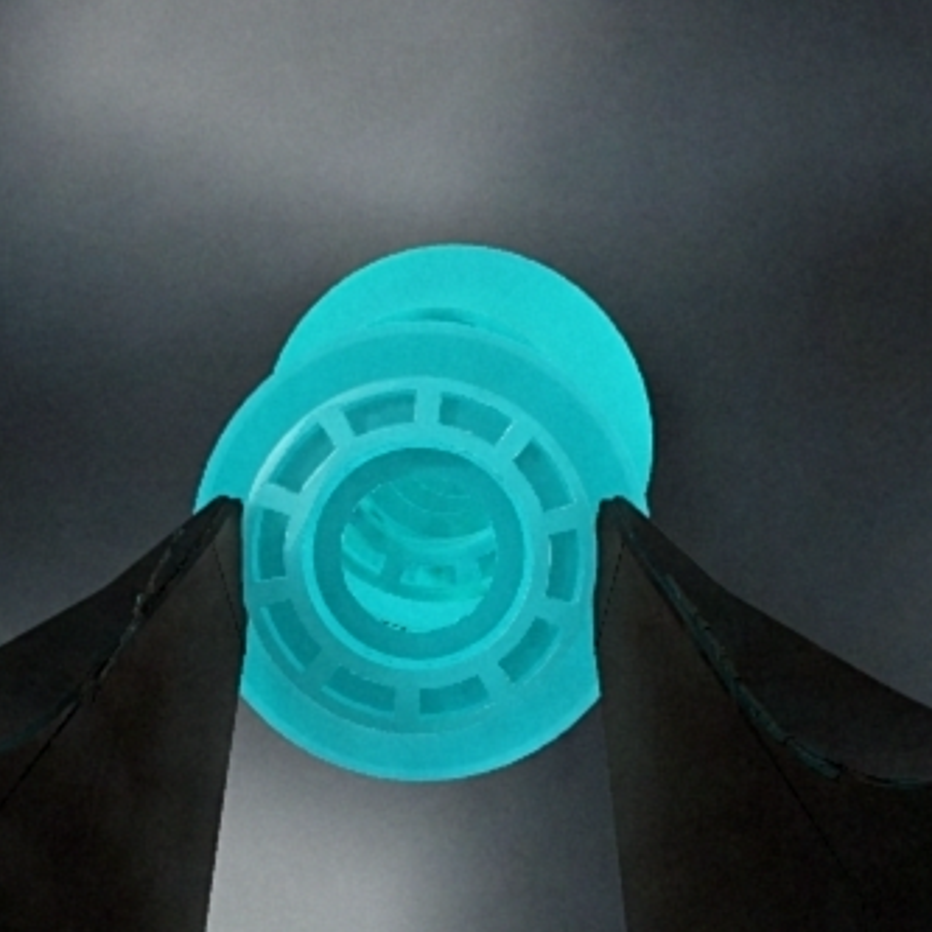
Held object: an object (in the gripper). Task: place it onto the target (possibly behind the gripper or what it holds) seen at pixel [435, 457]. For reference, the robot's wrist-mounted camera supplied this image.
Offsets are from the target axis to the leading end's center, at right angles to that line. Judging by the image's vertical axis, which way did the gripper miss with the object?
Down
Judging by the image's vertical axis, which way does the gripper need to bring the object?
Up
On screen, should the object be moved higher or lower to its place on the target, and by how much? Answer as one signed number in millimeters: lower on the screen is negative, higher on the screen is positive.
+12.2 mm
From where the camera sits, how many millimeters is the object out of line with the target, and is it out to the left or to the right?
1.2 mm, to the left
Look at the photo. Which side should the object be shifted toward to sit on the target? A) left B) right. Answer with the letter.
B
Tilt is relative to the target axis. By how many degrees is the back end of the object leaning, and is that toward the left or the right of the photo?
7°, toward the right.
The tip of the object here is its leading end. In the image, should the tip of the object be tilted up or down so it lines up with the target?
up
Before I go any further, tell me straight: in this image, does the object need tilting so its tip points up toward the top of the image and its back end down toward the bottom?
Yes
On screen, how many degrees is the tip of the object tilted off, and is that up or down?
8°, down
